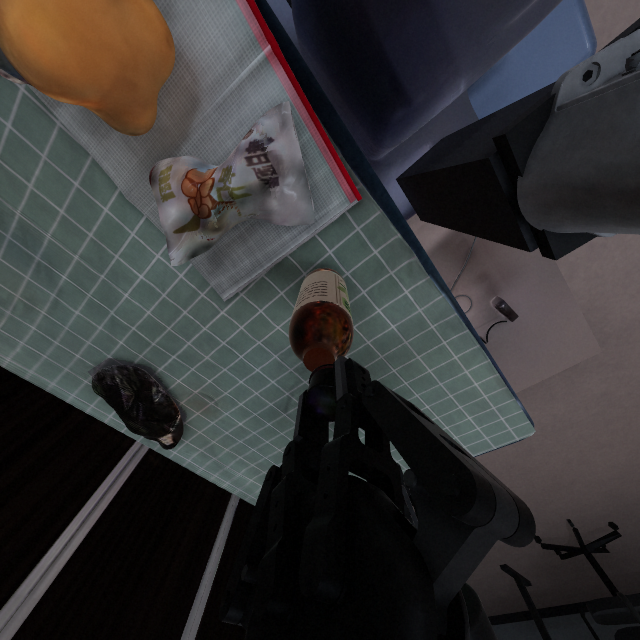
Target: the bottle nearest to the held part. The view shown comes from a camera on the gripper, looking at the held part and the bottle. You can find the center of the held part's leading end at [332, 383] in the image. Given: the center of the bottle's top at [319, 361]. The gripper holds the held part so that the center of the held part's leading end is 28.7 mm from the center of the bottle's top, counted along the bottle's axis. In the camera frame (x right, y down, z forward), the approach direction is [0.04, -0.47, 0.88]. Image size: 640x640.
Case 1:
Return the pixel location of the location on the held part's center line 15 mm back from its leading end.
[329, 398]

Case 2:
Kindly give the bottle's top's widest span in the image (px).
32

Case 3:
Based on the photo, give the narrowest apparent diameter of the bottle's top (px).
25

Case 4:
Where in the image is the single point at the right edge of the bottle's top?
[335, 361]

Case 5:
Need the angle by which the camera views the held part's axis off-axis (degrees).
38.3

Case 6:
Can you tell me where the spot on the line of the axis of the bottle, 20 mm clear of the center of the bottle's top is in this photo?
[318, 377]

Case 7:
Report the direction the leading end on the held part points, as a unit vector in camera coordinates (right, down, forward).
[0.18, -0.38, 0.91]

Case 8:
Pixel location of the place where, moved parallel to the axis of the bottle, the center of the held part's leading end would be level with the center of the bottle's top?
[332, 358]

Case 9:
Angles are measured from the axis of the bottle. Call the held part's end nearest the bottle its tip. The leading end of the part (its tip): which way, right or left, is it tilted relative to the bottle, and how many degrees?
Right, 8.3°

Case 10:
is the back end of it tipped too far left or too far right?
left

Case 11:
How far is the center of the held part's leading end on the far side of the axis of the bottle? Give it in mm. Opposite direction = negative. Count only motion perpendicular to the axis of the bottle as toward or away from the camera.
-3

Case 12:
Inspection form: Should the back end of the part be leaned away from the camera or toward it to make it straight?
The back end should be leaned 5.5° away from the camera.

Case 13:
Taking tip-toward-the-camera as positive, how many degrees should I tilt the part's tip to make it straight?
5.5 degrees

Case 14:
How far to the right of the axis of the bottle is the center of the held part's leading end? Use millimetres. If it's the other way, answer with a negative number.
+11

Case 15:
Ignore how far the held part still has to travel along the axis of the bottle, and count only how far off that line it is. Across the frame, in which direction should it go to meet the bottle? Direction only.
left
